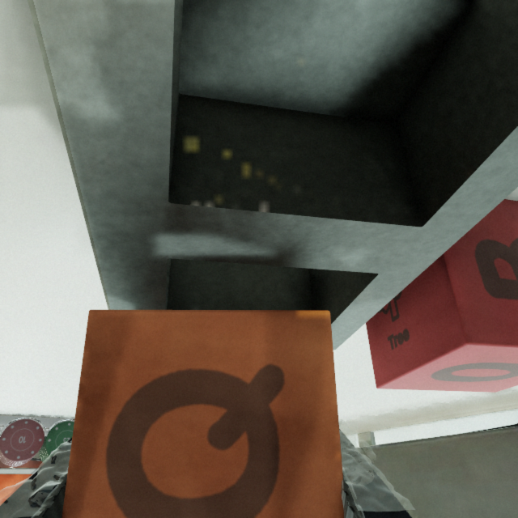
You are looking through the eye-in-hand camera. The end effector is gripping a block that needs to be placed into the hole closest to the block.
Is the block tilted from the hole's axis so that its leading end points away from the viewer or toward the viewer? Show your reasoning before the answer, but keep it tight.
If it were straight, the block would be seen about 70° from end-on
It's seen about 78° from end-on
Its rear end leans 78 - 70 = 8° away from the viewer, so its leading end points toward the viewer
=> Toward

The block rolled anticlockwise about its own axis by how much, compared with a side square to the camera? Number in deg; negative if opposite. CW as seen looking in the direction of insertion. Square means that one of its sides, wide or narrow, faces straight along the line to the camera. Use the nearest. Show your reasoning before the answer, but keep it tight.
Across its leading end, its midline runs from (118, 334) to (311, 332)
Square to the camera, that would run from (117, 332) to (311, 333)
So it's rolled about 3° anticlockwise
=> 3

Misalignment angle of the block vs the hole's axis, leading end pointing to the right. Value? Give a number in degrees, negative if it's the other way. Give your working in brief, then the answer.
Leading end at (216, 333)
30 mm back along its center line: (213, 459)
If it were straight, that would be at (213, 459)
The difference has a component of 0.5 px to the left
At about 4.34 px/mm, that's 0.5 / 4.34 = 0.1 mm
Its rear end leans asin(0.1 / 30) = 0° that way
=> 0

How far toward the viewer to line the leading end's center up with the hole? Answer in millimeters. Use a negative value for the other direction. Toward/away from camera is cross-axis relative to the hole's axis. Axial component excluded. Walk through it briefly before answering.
Leading end at (216, 333), hole at (257, 308)
Gap along the axis ≈ 10.2 mm
Pushed straight in, it lands at (217, 297)
Its miss has a component of 10.8 px toward the viewer
Scale that way ≈ 1.44 px/mm
Offset = 10.8 / 1.44 = 7.5 mm
=> -7.5

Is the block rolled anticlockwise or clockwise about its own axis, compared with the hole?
Anticlockwise
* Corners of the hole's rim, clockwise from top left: (166, 258), (379, 273), (316, 340), (164, 334)
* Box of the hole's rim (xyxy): [164, 258, 379, 340]
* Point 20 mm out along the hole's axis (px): (259, 377)
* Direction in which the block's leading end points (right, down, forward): [-0.02, -0.93, 0.37]
